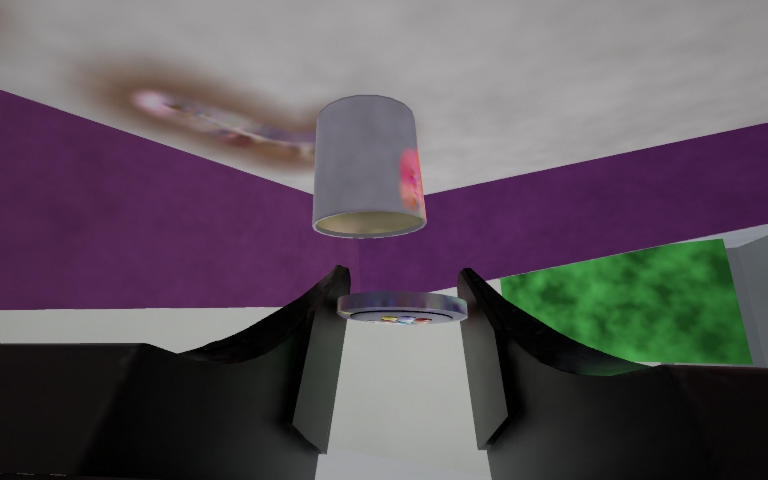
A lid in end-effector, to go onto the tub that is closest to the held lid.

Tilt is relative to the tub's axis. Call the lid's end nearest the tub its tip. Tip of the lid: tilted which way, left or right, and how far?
4.2° to the right
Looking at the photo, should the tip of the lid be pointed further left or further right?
It should be pointed further left.
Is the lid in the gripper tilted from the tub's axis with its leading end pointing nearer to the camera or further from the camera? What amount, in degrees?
further, 7.7°
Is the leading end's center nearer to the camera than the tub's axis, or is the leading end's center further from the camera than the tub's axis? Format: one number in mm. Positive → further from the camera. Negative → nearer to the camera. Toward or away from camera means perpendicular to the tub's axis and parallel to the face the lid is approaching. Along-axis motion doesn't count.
0
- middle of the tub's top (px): (369, 226)
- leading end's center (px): (401, 303)
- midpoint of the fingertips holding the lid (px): (401, 265)
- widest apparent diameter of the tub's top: 72 px
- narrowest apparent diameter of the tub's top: 17 px
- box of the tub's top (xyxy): [333, 217, 405, 234]
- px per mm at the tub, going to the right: 2.6
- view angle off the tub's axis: 76.3°
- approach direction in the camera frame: [-0.04, -0.98, 0.20]
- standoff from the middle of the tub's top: 30 mm
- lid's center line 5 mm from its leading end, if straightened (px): (402, 317)
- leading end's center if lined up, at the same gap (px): (372, 304)
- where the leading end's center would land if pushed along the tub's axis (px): (397, 225)
